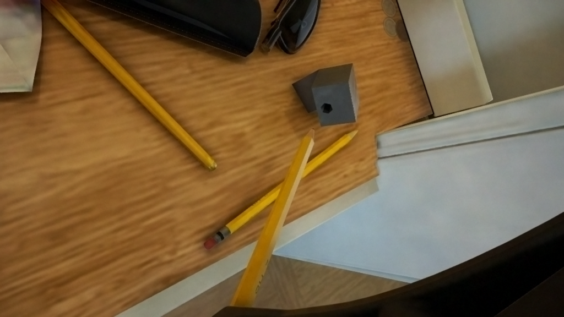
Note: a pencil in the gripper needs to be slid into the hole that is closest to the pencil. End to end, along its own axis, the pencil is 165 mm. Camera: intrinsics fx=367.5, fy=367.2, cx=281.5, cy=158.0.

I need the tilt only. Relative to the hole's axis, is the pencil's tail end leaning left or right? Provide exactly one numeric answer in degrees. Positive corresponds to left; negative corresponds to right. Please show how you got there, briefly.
Leading end at (313, 128)
50 mm back along its center line: (292, 178)
If it were straight, that would be at (296, 176)
The difference has a component of 3.3 px left
At about 1.92 px/mm, that's 3.3 / 1.92 = 1.7 mm
Its tail end leans asin(1.7 / 50) = 2° that way, so its leading end points right
Final answer: 2
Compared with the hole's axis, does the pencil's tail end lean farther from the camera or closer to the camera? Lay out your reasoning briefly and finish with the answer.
If it were straight, the pencil would be seen about 31° from end-on
It's seen about 34° from end-on
Its tail end leans 34 - 31 = 3° farther from the camera, so its leading end points closer to the camera
Final answer: Farther
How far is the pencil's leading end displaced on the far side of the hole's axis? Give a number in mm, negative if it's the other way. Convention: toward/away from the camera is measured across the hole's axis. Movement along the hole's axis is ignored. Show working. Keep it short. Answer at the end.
Leading end at (313, 128), hole at (326, 108)
Gap along the axis ≈ 37.0 mm
Pushed straight in, it lands at (322, 102)
Its miss has a component of 3.8 px closer to the camera
Scale that way ≈ 1.27 px/mm
Offset = 3.8 / 1.27 = 3.0 mm
Final answer: -3.0
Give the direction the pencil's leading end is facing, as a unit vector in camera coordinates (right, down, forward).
[0.28, -0.58, 0.77]
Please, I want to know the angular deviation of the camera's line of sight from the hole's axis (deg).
28°
